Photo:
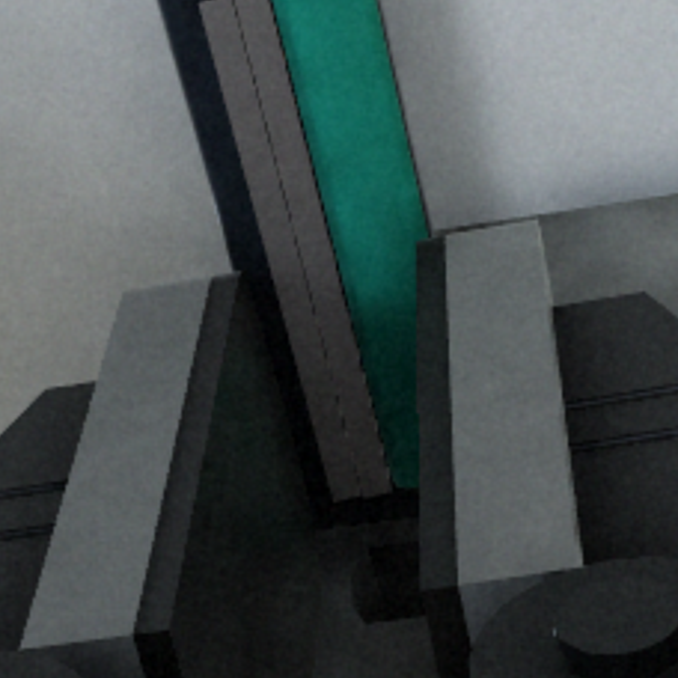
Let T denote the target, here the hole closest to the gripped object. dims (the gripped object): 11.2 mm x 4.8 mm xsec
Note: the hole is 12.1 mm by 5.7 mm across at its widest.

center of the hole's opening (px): (448, 574)
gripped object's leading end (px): (395, 497)
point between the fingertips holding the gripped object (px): (363, 464)
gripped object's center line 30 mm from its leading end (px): (290, 79)
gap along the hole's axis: 4.2 mm
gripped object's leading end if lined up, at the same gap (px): (438, 532)
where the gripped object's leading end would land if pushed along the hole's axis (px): (406, 540)
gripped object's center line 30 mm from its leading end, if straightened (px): (304, 136)
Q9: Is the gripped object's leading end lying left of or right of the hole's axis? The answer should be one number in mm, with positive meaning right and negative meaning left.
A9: -2.0
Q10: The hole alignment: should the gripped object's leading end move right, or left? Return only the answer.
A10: right
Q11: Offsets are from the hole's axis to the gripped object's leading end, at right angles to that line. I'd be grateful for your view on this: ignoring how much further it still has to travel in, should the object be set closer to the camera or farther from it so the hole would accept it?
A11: closer
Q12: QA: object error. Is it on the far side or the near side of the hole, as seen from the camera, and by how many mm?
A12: Far side, 3.3 mm
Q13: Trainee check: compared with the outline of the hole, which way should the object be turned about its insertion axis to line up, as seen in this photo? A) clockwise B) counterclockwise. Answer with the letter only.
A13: B
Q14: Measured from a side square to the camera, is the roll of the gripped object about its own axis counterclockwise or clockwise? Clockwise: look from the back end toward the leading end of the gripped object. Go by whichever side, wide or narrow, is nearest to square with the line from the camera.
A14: clockwise
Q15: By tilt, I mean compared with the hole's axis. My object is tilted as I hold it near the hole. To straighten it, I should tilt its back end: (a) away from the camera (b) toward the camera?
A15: b
